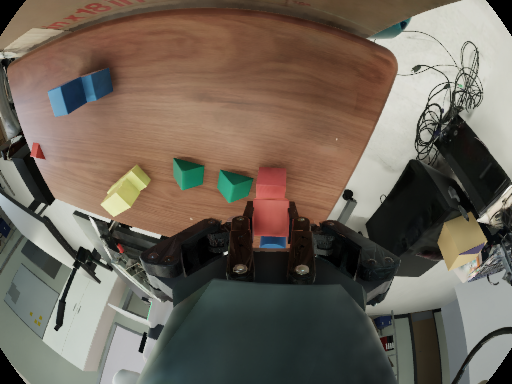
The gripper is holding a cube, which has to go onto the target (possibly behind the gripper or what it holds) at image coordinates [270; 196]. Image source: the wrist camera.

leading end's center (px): [270, 213]
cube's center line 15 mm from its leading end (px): [270, 216]
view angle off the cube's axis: 8°
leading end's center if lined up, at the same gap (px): [268, 213]
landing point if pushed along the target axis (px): [272, 196]
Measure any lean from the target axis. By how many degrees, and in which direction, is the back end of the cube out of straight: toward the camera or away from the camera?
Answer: 41°, toward the camera
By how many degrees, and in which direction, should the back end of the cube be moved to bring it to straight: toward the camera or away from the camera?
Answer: 41°, away from the camera
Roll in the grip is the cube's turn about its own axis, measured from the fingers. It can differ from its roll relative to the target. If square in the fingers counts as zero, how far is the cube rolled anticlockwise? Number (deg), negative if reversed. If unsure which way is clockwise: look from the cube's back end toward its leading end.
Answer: -1
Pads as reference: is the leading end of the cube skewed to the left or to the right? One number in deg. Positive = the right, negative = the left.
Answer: 0
